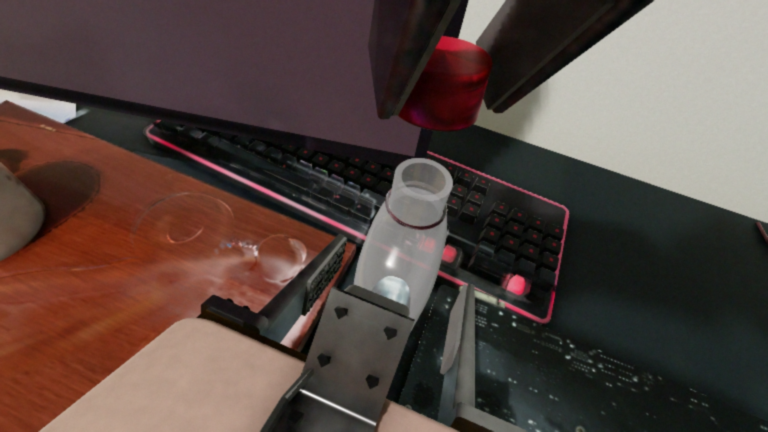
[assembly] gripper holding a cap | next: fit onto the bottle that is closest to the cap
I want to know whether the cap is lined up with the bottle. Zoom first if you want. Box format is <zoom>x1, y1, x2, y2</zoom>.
<zoom>290, 70, 530, 310</zoom>
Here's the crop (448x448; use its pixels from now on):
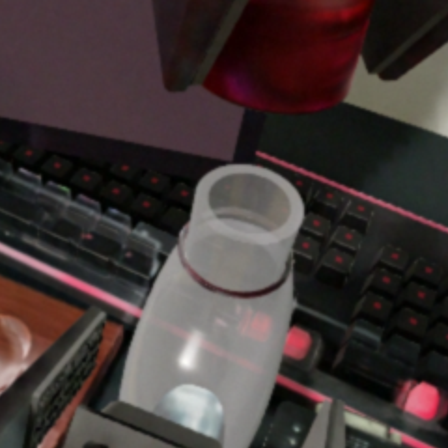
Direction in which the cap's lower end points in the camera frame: [-0.07, 0.67, 0.74]
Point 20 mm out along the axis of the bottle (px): (269, 132)

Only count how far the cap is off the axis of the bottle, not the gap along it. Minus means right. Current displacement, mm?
3 mm

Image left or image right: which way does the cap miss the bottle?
Image left
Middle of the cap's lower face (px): (270, 67)

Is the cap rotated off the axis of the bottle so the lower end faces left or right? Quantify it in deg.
3° right

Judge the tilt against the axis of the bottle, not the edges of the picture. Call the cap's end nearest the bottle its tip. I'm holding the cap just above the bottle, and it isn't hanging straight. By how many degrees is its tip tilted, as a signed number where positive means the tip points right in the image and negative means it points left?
3°
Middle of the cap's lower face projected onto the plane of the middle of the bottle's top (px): (236, 200)
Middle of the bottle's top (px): (249, 202)
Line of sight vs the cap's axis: 61°
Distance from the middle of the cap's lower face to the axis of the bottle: 3 mm
